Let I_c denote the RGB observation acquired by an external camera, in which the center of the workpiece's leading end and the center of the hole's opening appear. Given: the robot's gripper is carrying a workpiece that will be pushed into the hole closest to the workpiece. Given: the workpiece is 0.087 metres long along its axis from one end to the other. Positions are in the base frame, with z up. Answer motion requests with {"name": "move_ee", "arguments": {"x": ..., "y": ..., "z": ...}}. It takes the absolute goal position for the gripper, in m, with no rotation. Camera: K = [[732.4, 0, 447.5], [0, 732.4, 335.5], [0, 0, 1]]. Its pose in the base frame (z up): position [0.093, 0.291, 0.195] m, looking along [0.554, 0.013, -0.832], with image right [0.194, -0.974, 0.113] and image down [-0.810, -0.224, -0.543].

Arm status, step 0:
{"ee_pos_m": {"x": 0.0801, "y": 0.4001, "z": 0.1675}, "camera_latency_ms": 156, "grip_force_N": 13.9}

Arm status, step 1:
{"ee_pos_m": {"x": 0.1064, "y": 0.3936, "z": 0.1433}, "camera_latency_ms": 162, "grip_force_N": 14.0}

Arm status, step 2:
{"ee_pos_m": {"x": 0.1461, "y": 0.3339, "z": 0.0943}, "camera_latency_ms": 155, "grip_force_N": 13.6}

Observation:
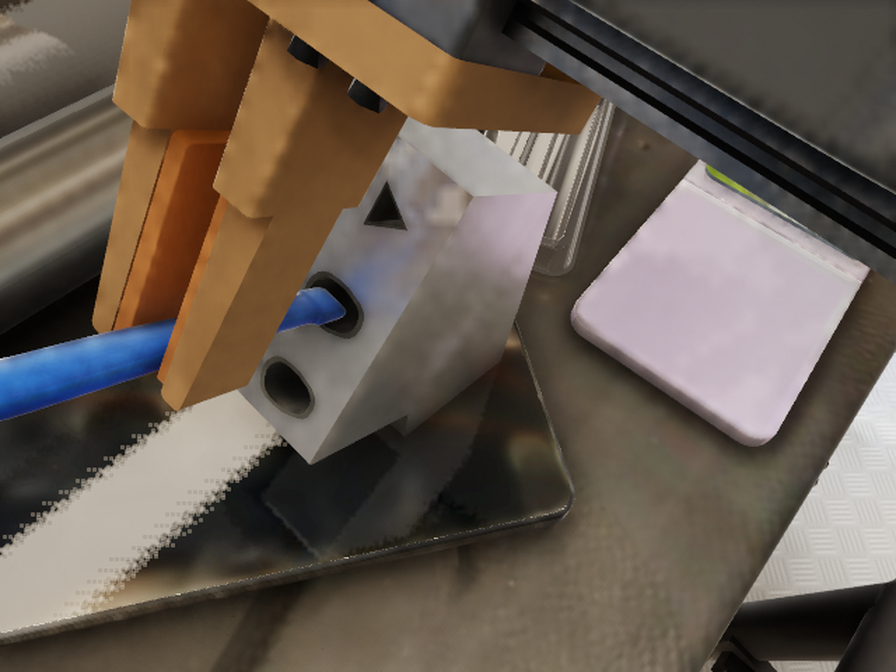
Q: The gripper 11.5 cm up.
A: {"name": "move_ee", "arguments": {"x": 0.1461, "y": 0.3339, "z": 0.2093}}

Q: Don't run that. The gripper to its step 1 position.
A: {"name": "move_ee", "arguments": {"x": 0.1064, "y": 0.3936, "z": 0.1433}}

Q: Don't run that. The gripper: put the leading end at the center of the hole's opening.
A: {"name": "move_ee", "arguments": {"x": 0.1457, "y": 0.3344, "z": 0.0926}}

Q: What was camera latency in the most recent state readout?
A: 155 ms
